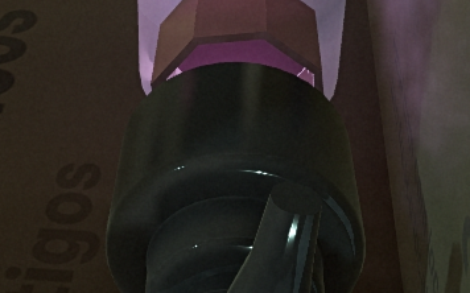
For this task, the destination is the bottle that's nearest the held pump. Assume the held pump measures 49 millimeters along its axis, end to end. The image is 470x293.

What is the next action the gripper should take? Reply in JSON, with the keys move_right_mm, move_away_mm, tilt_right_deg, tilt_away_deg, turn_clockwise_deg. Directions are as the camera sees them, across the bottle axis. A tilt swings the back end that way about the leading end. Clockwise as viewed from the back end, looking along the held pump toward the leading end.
{"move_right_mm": 0.4, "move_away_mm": -1.7, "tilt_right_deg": 0, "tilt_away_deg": 0, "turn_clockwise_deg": 0}
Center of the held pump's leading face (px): (235, 158)
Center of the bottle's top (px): (239, 107)
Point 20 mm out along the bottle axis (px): (238, 187)
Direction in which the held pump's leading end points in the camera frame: [0.02, -0.51, 0.86]
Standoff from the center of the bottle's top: 11 mm
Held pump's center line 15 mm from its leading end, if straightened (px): (234, 224)
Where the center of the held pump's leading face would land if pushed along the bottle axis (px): (236, 115)
